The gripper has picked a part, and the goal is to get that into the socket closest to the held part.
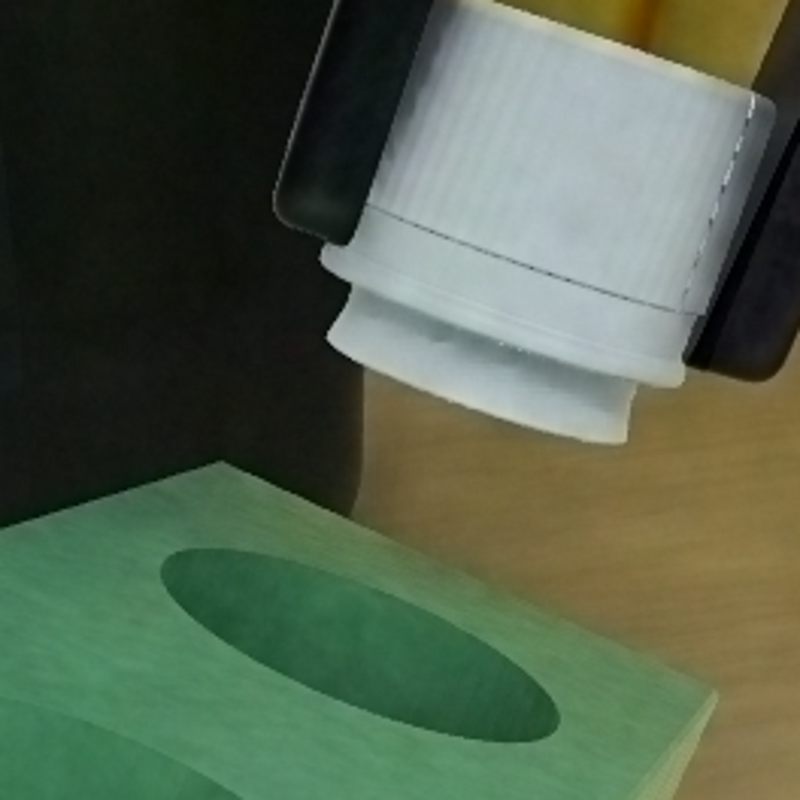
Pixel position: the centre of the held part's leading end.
(475,389)

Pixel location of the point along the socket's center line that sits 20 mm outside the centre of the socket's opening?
(456,407)

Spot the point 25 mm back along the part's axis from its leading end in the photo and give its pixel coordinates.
(583,87)

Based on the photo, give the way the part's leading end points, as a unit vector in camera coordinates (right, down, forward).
[-0.31, 0.91, 0.27]

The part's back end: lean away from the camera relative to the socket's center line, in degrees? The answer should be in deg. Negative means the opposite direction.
3

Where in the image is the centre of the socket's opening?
(361,640)

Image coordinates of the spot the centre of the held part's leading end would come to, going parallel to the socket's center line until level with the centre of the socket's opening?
(385,609)

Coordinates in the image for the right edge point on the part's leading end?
(625,441)

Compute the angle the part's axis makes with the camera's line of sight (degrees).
83 degrees

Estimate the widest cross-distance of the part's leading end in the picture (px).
316 px

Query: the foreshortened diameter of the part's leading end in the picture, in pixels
39 px

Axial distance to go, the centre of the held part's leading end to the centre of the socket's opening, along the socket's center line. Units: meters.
0.0199 m

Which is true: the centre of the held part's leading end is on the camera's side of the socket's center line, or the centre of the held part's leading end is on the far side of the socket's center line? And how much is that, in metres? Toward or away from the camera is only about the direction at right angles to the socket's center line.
Far side, 0.0117 m

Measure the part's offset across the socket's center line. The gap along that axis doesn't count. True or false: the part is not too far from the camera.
False

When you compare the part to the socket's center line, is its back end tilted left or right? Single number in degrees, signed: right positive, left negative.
-3

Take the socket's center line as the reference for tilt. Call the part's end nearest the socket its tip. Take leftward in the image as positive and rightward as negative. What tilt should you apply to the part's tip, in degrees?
3°
